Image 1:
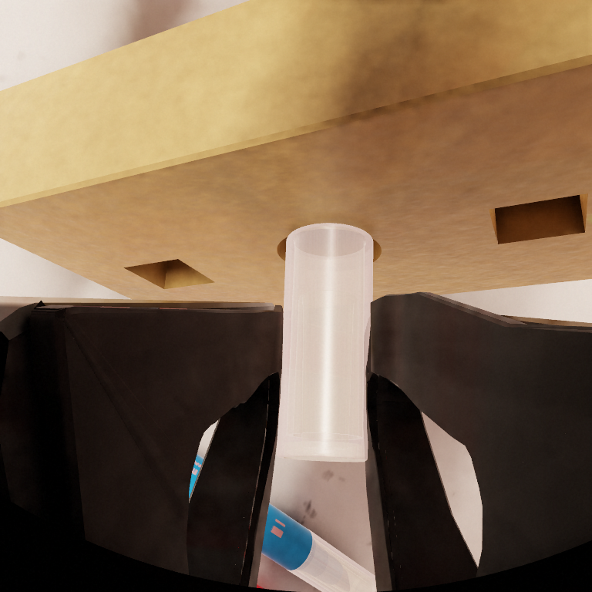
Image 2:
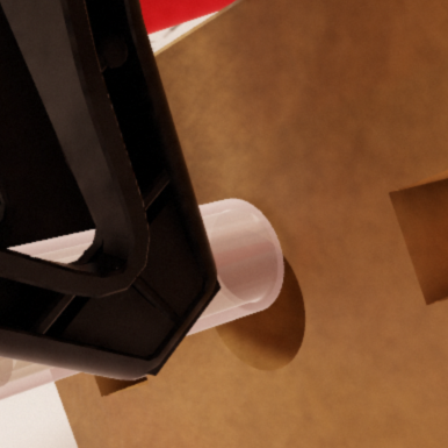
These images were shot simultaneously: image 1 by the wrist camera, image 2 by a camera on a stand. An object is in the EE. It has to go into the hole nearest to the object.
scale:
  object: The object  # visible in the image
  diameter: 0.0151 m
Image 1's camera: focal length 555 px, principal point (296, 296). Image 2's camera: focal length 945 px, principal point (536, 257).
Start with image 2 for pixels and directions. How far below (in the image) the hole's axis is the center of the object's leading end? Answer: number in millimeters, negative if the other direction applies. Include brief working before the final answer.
Leading end at (243, 255), hole at (252, 301)
Gap along the axis ≈ 1.0 mm
Pushed straight in, it lands at (249, 253)
Its miss has a component of 46.3 px up in the image
Scale that way ≈ 7.58 px/mm
Offset = 46.3 / 7.58 = 6.1 mm
Answer: -6.1
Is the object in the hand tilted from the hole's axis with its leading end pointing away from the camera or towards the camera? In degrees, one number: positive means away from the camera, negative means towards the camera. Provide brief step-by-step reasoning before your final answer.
If it were straight, the object would be seen about 51° from end-on
It's seen about 52° from end-on
Its back end leans 52 - 51 = 1° away from the camera, so its leading end points towards the camera
Answer: -1
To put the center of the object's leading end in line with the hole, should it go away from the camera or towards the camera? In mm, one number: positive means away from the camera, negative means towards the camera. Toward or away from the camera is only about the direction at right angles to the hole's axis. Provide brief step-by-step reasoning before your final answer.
Image 2: leading end at (243, 255), hole at (252, 301)
Image 1: leading end at (329, 242), hole at (328, 252)
Let g be the gap along the axis, d the offset away from image 2's camera, and s the offset downward in image 2
s ≈ -6.1 mm
In image 2 it looks -0.8 mm out along the axis: 0.78 g + 0.62 d + 0.02 s = -0.8
In image 1 it looks 0.1 mm across the axis (right is positive): -0.94 d + 0.34 s = 0.1
Solving: g = 1.0 mm, d = -2.3 mm
Answer: +2.3
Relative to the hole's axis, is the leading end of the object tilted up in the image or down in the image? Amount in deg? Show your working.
Leading end at (243, 255)
10 mm back along its center line: (179, 273)
If it were straight, that would be at (179, 273)
The difference has a component of 0.3 px down in the image
At about 8.24 px/mm, that's 0.3 / 8.24 = 0.0 mm
Its back end leans asin(0.0 / 10) = 0° that way
Answer: 0°
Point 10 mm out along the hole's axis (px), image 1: (327, 302)
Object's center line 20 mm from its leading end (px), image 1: (327, 354)
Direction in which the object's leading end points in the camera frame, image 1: [0.04, -0.94, 0.32]
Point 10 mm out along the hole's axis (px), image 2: (190, 321)
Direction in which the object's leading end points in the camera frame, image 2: [0.53, -0.22, 0.82]
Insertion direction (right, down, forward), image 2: [0.53, -0.22, 0.82]
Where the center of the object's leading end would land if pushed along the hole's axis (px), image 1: (329, 236)
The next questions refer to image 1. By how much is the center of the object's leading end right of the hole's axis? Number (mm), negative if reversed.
+0.1
